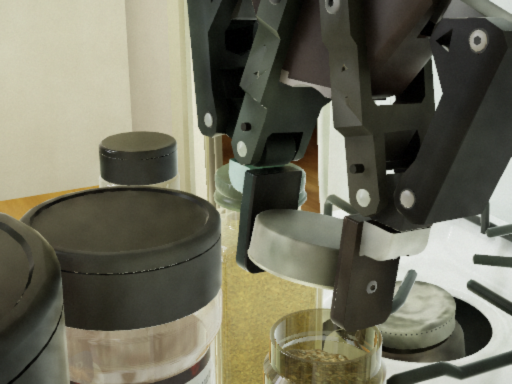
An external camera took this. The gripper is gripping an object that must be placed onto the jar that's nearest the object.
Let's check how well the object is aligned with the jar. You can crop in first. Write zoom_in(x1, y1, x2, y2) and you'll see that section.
zoom_in(160, 104, 440, 384)
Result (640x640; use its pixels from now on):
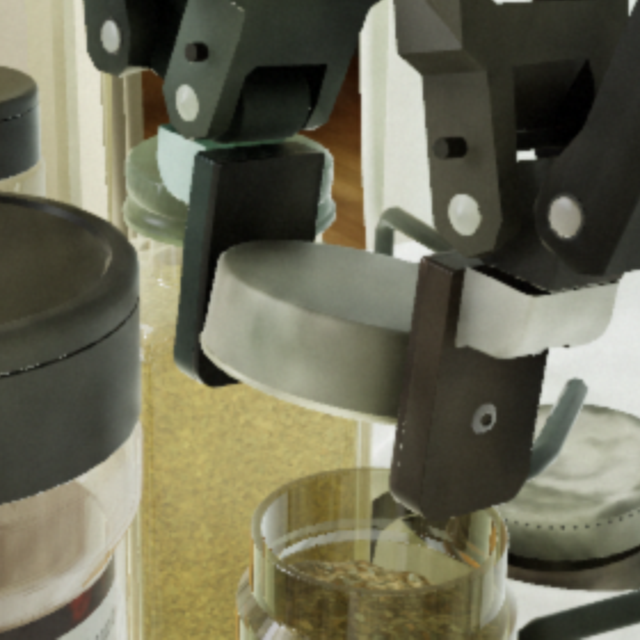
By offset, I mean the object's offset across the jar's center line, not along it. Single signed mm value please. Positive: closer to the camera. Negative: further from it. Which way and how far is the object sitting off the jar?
-1.2
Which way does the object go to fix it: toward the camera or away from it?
Toward the camera, 1.2 mm.
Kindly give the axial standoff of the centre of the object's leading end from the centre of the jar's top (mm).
25.2 mm
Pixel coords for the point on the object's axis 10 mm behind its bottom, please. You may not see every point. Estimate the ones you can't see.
(363, 307)
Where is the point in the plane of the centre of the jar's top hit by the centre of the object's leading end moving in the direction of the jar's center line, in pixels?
(345, 521)
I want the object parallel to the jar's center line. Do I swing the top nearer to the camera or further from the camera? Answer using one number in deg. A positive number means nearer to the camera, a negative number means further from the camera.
8
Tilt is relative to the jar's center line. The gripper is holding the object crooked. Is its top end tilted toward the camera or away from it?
away
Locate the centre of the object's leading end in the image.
(349, 371)
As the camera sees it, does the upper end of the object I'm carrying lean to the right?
Yes
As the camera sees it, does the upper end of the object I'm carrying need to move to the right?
No
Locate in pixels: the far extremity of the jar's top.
(379, 465)
